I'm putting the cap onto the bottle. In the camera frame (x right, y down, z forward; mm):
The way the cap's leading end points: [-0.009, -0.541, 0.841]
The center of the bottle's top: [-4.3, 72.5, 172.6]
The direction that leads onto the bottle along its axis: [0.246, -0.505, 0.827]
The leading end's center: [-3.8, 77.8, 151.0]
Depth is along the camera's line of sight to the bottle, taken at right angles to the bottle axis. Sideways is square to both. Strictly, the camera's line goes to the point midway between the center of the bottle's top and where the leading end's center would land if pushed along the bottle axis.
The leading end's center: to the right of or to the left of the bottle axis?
Right
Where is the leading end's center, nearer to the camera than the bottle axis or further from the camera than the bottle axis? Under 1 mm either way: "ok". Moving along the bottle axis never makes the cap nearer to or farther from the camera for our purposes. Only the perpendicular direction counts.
Nearer
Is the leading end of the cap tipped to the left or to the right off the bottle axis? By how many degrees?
Left, 15 degrees
